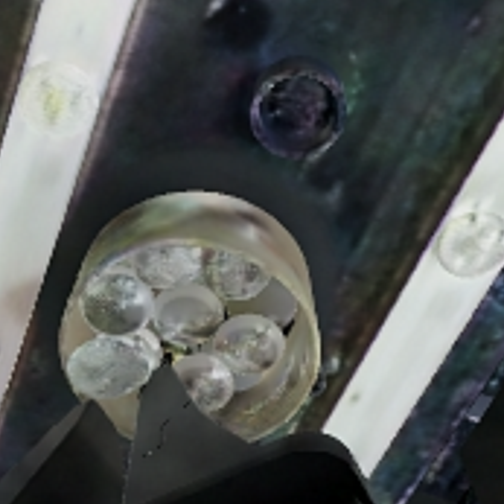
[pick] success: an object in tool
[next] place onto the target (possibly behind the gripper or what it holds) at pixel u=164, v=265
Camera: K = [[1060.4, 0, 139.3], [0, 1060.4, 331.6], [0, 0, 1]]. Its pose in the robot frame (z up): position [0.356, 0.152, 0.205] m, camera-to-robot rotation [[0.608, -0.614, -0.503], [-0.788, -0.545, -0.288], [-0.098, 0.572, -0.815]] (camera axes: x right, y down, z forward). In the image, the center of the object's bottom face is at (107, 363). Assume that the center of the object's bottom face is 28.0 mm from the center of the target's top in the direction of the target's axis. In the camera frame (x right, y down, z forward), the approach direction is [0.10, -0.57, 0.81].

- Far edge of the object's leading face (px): (101, 391)
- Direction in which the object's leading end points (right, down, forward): [-0.13, -0.72, 0.68]
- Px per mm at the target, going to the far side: 4.1
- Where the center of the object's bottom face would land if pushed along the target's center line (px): (124, 285)

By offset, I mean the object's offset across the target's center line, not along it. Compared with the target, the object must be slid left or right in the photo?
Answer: Right

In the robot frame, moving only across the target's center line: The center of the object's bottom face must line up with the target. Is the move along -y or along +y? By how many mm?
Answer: 3.4 mm -y

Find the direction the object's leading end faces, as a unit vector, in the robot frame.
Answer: [0.02, 0.30, -0.96]

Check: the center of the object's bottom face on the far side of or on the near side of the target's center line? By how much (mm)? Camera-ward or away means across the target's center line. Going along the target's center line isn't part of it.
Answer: 6.5 mm to the far side

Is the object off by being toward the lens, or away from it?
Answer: Away from the lens, 6.5 mm.

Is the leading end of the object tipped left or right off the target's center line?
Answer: Left

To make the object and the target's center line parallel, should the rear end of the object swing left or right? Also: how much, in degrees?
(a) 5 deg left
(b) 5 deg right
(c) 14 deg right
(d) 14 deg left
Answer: d

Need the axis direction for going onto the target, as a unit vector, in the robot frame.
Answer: [0.00, 0.00, -1.00]

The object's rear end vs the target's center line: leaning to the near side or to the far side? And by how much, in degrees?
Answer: 10 deg to the far side

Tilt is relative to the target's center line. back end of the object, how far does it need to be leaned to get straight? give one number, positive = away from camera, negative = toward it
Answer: -10°

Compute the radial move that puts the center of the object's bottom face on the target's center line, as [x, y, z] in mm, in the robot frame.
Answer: [9.4, -3.4, 0.0]
